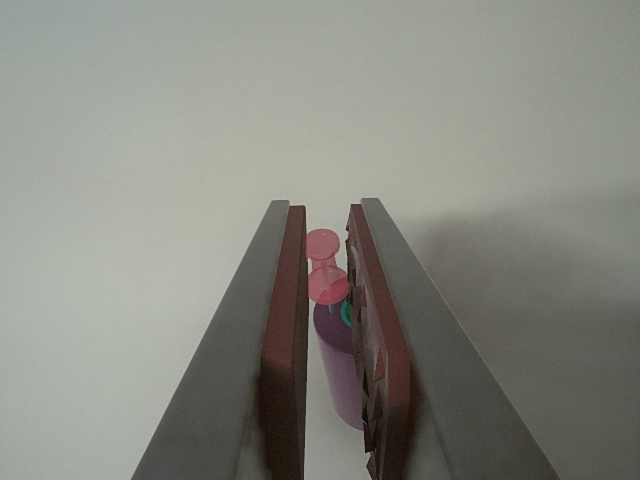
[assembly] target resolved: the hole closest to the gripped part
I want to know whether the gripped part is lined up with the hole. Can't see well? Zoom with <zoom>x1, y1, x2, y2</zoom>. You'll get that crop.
<zoom>240, 230, 460, 450</zoom>
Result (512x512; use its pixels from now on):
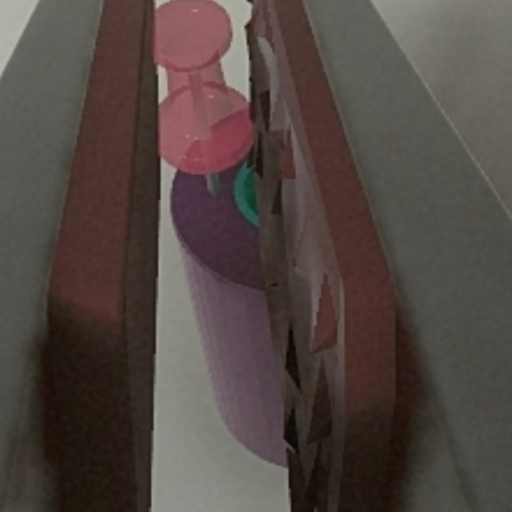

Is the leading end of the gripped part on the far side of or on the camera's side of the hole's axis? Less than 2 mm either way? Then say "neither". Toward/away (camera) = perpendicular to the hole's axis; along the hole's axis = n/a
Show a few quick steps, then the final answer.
Leading end at (216, 203), hole at (291, 186)
Gap along the axis ≈ 2.5 mm
Pushed straight in, it lands at (219, 219)
Its miss has a component of 23.7 px towards the camera
Scale that way ≈ 8.22 px/mm
Offset = 23.7 / 8.22 = 2.9 mm
So: camera's side

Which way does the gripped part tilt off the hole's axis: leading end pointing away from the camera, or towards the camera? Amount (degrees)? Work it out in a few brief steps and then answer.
If it were straight, the gripped part would be seen about 39° from end-on
It's seen about 35° from end-on
Its rear end leans 39 - 35 = 4° towards the camera, so its leading end points away from the camera
So: away, 4°

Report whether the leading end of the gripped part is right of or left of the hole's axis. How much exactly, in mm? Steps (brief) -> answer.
Leading end at (216, 203), hole at (291, 186)
Gap along the axis ≈ 2.5 mm
Pushed straight in, it lands at (219, 219)
Its miss has a component of 75.9 px left
Scale that way ≈ 10.3 px/mm
Offset = 75.9 / 10.3 = 7.4 mm
So: left, 7.4 mm

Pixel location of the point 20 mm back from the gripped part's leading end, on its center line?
(191, 58)

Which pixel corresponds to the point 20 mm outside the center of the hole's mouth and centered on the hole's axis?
(278, 34)

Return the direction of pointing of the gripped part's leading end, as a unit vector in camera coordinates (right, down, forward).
[0.12, 0.71, 0.69]
